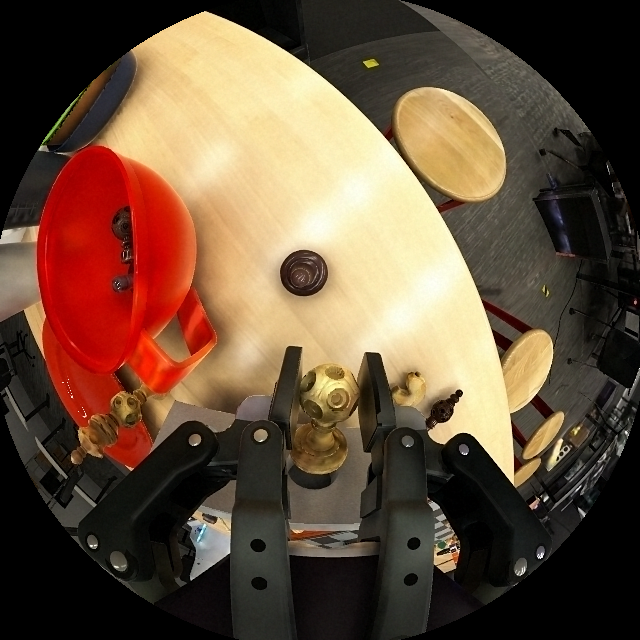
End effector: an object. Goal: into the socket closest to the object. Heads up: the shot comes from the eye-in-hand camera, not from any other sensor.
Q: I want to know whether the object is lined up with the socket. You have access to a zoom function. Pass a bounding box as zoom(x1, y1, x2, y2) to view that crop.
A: zoom(240, 340, 440, 540)
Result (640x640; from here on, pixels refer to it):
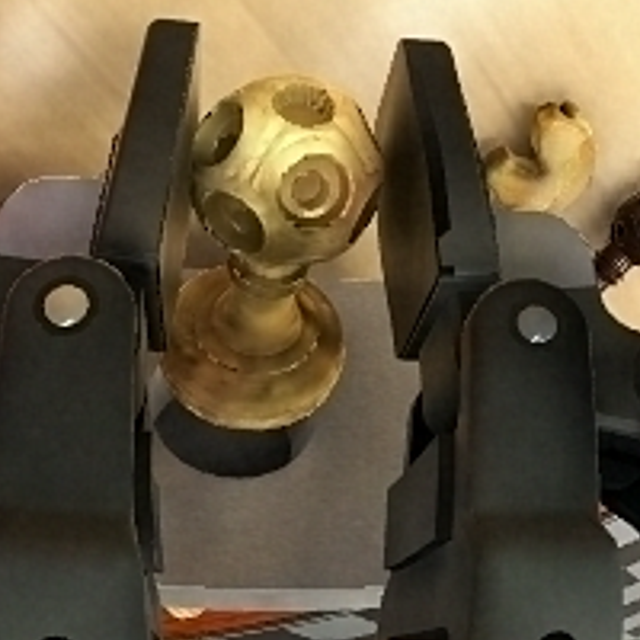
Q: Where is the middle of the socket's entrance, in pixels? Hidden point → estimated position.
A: (235,397)
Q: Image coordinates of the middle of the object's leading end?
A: (249,356)
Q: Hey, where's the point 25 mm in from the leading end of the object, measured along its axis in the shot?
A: (268,269)
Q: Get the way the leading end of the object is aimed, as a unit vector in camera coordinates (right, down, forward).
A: [-0.12, 0.91, 0.41]
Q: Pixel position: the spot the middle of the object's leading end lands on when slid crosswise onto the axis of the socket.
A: (248,358)
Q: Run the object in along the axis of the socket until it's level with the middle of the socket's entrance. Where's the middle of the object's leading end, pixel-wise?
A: (236,396)
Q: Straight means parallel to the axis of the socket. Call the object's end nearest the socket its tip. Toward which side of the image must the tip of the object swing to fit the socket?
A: Left
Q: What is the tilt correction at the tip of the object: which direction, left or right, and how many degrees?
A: Left, 3°
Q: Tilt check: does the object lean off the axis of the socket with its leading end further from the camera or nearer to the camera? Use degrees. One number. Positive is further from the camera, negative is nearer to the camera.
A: -7
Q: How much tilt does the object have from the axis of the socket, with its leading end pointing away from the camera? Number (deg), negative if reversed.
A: -7
